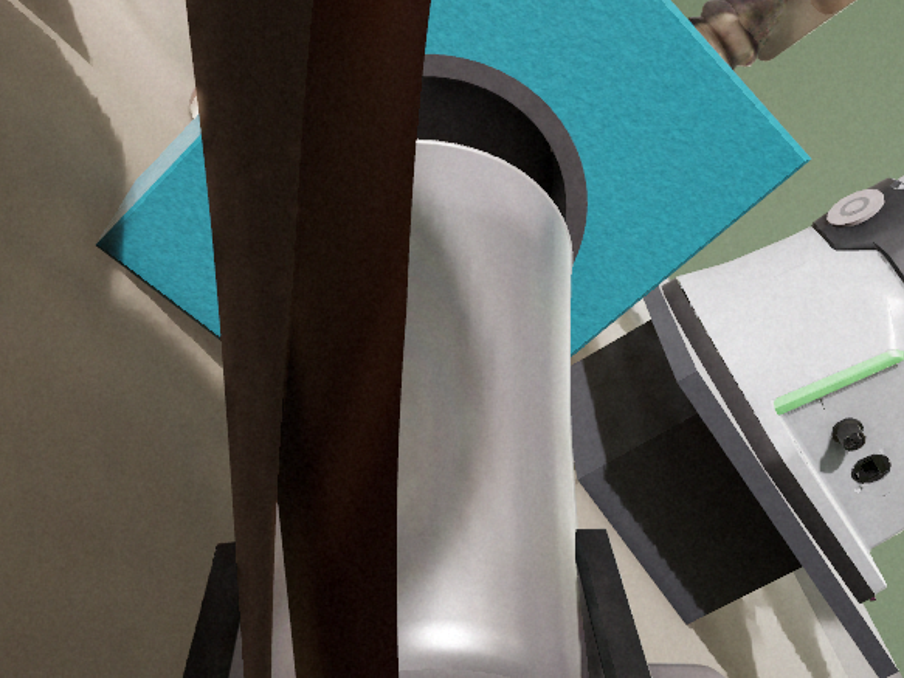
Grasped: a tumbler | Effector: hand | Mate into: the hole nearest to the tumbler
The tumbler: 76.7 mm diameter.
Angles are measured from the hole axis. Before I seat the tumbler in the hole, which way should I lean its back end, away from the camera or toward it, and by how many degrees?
Toward the camera, by 15.0 degrees.
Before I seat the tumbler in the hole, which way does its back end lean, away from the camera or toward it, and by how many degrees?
Away from the camera, by 15.0 degrees.
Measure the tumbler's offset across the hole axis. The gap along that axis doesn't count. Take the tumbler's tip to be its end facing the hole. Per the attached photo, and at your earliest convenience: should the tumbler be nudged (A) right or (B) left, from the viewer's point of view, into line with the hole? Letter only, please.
A
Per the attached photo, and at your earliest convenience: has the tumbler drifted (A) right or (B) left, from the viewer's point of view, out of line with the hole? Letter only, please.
B
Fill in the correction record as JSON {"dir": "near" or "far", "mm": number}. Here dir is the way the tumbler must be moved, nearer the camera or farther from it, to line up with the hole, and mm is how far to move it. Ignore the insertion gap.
{"dir": "far", "mm": 3}
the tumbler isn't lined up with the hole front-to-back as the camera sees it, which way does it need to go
back, away from the camera
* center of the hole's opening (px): (424, 214)
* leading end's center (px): (410, 271)
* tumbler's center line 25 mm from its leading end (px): (412, 350)
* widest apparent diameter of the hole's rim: 285 px
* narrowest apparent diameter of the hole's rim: 259 px
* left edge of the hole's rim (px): (280, 220)
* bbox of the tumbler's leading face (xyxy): [245, 139, 572, 379]
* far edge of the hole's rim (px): (428, 336)
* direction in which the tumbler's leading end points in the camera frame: [-0.05, -0.65, 0.76]
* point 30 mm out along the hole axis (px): (426, 265)
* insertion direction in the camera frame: [-0.04, -0.43, 0.90]
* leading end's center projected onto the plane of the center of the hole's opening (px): (408, 203)
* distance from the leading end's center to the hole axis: 5 mm
